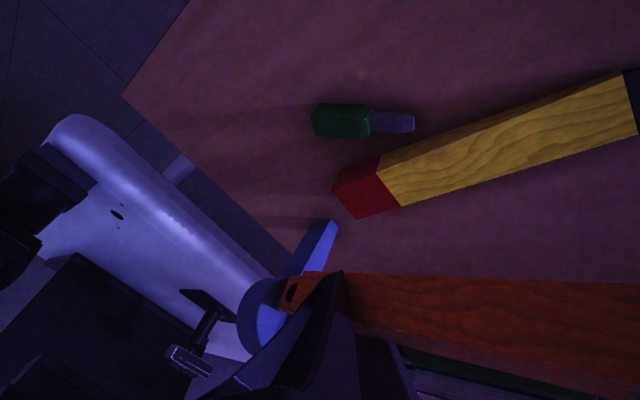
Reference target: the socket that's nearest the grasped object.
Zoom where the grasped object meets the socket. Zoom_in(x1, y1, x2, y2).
zoom_in(190, 210, 340, 360)
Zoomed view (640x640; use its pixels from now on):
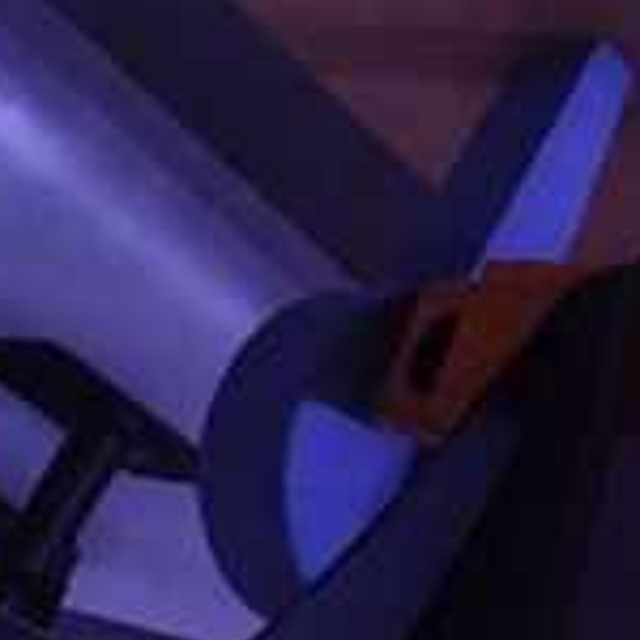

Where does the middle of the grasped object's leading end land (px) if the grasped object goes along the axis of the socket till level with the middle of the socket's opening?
(403, 361)

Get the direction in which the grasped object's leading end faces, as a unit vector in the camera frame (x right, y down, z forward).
[-0.59, 0.15, 0.79]

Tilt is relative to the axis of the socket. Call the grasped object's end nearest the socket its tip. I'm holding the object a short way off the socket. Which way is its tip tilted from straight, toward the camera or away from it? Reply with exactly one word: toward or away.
away

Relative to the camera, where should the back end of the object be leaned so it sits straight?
Away from the camera

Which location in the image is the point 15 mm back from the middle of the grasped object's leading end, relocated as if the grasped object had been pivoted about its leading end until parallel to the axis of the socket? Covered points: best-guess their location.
(495, 361)

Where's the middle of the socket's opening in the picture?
(433, 464)

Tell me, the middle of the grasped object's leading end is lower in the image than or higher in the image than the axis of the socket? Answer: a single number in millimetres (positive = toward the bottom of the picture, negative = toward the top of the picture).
-13.5

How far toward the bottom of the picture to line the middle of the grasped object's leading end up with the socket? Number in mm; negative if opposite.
13.5

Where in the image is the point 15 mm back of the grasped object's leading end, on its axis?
(483, 370)

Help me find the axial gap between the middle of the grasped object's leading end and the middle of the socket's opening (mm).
4.3 mm

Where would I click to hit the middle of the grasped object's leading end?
(423, 361)

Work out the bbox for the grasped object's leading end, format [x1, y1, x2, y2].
[368, 281, 474, 442]

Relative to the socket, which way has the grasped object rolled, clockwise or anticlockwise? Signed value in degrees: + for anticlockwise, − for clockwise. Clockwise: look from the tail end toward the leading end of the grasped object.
9

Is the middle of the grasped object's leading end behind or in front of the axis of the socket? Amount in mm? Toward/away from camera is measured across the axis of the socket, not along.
In front, 6.5 mm

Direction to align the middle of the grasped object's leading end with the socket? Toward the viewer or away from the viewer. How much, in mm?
Away, 6.5 mm
